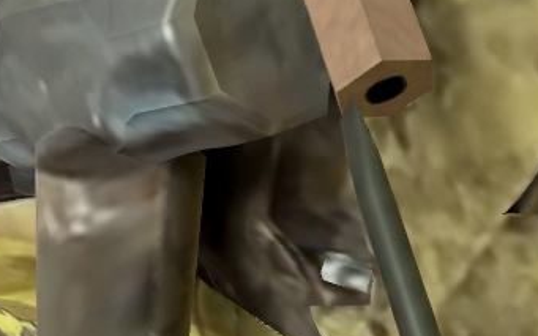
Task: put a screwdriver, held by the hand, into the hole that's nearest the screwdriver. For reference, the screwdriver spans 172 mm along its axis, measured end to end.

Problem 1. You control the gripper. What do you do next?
Swing the screwdriver's back end 8° away from the camera, pivoting on its leading end. Shift the screwdriver 6.1 mm right and 9.5 mm away from the camera. Then guide it straight in.
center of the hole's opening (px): [386, 90]
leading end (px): [347, 111]
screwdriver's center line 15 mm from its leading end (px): [377, 202]
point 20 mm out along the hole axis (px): [428, 209]
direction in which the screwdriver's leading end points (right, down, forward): [-0.25, -0.88, 0.40]
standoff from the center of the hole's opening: 6.1 mm
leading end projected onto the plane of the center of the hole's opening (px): [334, 73]
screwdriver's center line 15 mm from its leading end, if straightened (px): [380, 209]
